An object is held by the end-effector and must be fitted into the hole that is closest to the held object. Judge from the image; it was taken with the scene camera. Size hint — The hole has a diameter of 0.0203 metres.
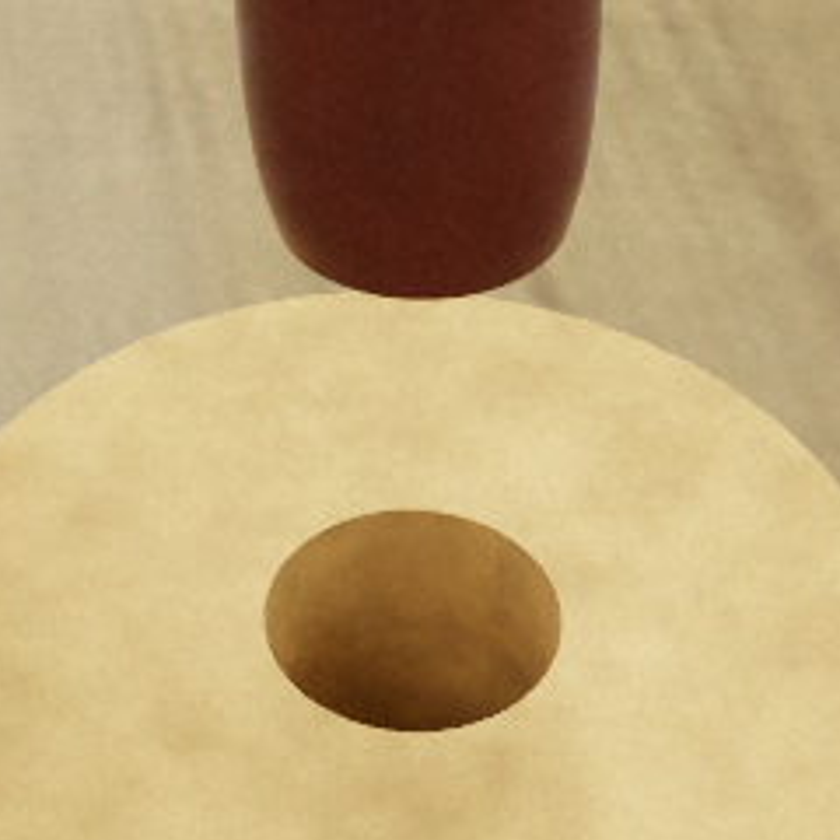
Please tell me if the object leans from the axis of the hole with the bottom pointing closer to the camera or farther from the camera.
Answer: Closer
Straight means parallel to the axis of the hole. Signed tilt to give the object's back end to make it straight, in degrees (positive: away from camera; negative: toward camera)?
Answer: -5°
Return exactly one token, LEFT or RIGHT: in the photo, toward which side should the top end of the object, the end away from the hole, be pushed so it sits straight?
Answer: RIGHT
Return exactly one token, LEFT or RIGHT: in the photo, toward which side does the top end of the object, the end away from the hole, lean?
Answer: LEFT
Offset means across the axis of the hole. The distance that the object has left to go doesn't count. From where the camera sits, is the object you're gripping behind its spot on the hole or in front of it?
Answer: In front
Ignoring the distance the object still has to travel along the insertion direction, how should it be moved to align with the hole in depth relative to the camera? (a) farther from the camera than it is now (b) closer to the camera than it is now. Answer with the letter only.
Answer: a
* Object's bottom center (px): [423, 220]
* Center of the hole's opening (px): [414, 616]
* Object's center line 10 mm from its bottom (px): [420, 57]
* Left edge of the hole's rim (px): [264, 609]
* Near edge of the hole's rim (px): [409, 732]
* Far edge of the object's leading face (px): [427, 139]
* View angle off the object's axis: 57°
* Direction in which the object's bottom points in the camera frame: [-0.04, 0.70, 0.72]
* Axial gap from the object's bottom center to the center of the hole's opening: 35.0 mm
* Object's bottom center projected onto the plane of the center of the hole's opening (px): [407, 634]
